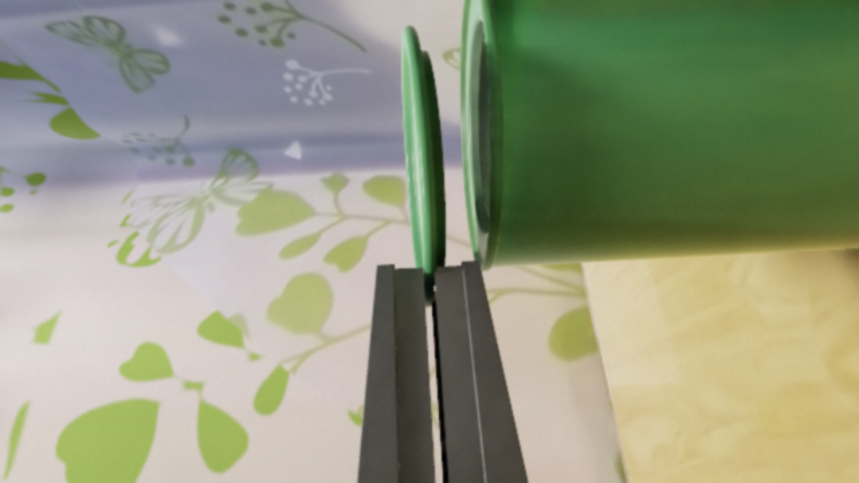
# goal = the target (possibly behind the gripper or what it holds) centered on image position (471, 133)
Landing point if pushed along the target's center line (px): (479, 169)
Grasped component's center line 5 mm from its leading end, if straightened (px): (415, 173)
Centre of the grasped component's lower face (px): (430, 172)
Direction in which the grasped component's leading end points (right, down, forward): [0.99, -0.08, 0.08]
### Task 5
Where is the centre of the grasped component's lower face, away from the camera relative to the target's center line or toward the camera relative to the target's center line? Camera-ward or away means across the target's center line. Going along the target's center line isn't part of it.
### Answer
Toward
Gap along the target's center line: 16 mm
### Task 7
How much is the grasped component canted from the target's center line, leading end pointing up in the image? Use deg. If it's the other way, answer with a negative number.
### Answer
0
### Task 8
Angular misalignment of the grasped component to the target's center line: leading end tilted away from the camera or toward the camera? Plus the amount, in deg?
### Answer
5 degrees away
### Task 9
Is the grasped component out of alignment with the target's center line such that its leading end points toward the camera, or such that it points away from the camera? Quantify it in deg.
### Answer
5 degrees away
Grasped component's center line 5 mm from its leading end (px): (415, 173)
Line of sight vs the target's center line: 84 degrees
